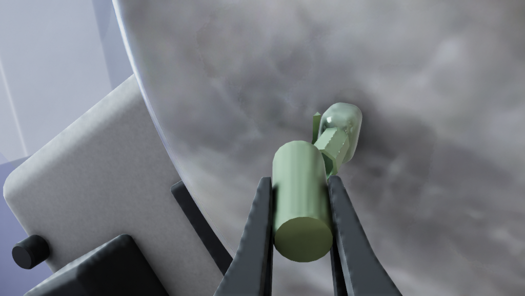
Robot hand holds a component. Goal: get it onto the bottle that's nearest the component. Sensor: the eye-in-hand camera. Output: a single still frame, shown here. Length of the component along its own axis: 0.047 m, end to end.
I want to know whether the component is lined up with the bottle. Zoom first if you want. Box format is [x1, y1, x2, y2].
[200, 90, 380, 270]
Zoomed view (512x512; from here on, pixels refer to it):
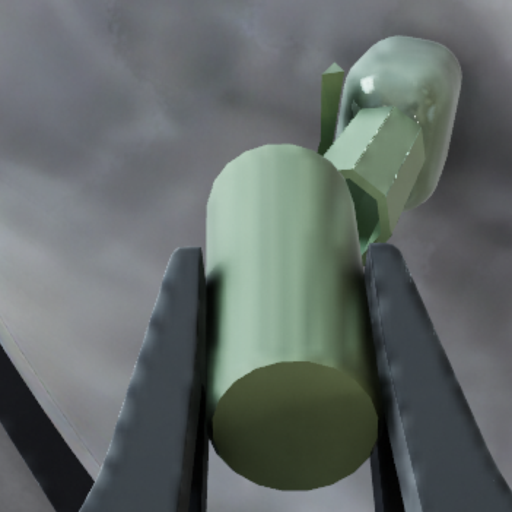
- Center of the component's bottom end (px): [279, 208]
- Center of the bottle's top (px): [337, 219]
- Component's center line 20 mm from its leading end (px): [284, 285]
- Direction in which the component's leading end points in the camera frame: [0.05, -0.45, 0.89]
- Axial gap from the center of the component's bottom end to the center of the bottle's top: 7.5 mm
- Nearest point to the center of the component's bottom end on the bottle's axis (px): [327, 236]
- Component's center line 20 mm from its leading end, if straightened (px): [242, 256]
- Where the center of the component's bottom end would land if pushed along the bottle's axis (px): [291, 193]

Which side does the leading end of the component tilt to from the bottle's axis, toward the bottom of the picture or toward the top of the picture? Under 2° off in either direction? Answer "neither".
Up

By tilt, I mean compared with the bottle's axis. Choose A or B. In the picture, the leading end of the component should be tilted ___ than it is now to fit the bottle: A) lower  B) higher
A

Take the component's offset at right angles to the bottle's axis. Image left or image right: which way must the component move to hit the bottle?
Image right

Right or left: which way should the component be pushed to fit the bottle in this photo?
It should be pushed to the right.

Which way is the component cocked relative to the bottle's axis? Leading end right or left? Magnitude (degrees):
15° left

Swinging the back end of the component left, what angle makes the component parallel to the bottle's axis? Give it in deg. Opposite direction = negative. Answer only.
+15

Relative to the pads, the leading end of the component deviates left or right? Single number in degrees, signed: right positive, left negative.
0
